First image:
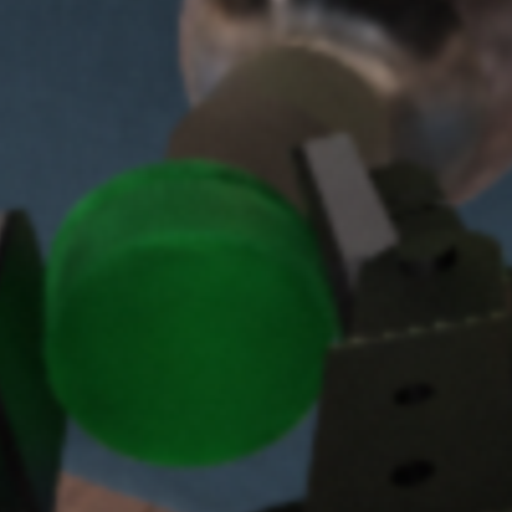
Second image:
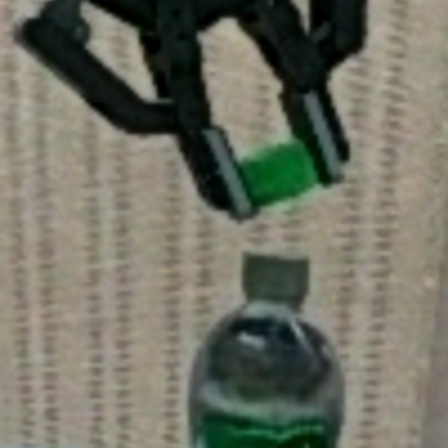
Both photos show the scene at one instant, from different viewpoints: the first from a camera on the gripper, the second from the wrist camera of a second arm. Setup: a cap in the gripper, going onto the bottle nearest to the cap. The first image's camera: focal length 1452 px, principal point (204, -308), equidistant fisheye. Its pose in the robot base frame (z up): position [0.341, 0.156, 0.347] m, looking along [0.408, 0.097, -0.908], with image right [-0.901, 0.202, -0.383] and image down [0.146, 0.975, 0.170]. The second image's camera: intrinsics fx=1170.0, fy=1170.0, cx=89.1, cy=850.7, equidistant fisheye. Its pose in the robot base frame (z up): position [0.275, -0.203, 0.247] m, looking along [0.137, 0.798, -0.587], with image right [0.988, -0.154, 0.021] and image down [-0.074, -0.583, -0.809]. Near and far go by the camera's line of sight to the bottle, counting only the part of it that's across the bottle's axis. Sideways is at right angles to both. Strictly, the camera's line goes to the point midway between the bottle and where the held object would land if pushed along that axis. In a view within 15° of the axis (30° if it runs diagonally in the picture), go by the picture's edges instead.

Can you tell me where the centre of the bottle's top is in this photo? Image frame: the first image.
(259, 184)
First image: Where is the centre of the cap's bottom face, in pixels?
(183, 277)
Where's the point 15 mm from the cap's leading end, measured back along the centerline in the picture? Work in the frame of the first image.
(190, 348)
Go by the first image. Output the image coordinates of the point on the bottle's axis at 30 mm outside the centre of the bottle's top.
(161, 309)
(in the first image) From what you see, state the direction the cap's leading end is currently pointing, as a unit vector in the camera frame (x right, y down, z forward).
[-0.06, -0.12, 0.99]
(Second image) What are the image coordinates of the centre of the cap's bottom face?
(282, 195)
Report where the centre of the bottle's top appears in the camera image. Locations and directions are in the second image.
(277, 253)
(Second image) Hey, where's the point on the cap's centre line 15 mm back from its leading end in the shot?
(266, 159)
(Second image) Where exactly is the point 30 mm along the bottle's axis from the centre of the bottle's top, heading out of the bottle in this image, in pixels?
(282, 177)
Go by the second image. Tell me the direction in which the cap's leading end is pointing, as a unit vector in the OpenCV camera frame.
[0.42, 0.71, 0.56]
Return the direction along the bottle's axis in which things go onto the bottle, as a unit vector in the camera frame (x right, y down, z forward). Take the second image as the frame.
[-0.02, 0.81, 0.59]
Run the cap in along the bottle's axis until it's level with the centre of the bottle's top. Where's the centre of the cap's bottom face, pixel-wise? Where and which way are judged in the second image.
(278, 253)
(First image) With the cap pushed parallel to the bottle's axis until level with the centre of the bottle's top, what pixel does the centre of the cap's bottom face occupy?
(256, 184)
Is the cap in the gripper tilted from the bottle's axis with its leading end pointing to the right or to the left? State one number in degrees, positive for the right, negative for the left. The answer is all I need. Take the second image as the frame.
+26
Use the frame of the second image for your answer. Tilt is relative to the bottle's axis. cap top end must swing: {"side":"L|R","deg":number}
{"side":"R","deg":26}
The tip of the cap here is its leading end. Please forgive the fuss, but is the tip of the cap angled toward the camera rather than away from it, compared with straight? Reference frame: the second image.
No
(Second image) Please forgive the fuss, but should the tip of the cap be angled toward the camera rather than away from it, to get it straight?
Yes
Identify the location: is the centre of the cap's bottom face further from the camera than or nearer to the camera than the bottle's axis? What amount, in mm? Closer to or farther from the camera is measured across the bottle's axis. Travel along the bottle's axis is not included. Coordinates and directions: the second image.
0 mm
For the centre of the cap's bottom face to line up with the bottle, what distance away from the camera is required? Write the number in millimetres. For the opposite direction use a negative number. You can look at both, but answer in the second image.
0
